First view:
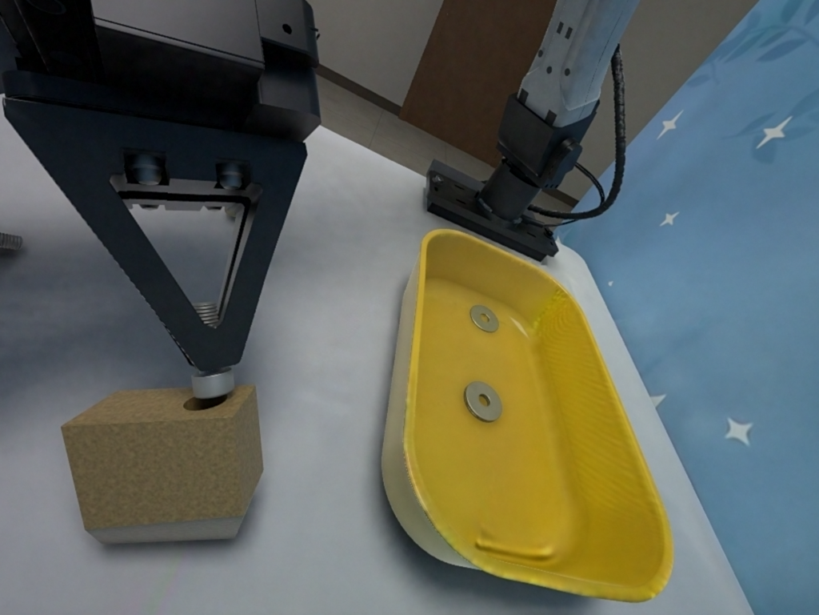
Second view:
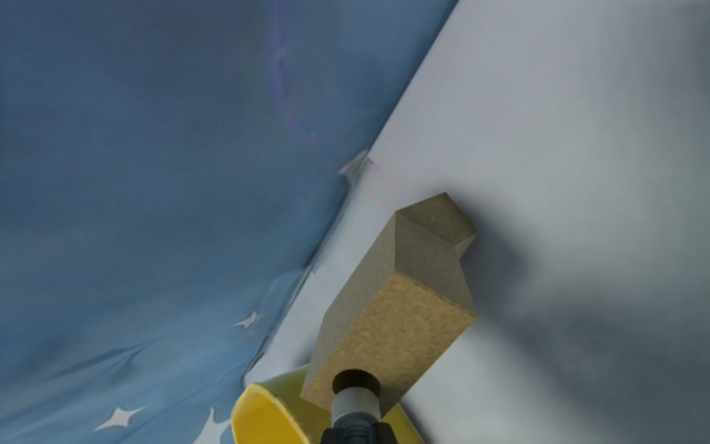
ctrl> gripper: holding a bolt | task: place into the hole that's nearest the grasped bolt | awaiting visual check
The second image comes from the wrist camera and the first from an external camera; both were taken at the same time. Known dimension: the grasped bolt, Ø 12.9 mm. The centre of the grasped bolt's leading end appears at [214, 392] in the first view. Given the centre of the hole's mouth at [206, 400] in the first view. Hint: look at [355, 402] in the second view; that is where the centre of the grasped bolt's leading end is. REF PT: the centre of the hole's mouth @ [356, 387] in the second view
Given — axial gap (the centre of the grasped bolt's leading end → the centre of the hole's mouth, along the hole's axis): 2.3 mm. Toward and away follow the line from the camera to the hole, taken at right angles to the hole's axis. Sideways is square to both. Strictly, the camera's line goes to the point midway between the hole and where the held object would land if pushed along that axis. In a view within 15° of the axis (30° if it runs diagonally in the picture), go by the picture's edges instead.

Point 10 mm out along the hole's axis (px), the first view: [202, 375]
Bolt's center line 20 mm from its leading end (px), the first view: [208, 338]
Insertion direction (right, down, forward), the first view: [-0.01, 0.98, 0.21]
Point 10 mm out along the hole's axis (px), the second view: [352, 419]
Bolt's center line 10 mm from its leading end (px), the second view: [356, 436]
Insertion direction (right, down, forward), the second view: [0.11, -0.38, 0.92]
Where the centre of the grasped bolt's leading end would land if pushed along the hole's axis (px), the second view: [356, 395]
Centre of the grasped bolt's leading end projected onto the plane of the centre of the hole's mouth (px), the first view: [215, 398]
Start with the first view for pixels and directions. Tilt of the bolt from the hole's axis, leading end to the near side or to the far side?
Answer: Near side
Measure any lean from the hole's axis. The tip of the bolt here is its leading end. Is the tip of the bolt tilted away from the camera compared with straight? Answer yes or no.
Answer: no
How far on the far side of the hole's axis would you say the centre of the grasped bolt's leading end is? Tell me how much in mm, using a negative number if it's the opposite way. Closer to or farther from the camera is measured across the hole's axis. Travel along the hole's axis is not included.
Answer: 0
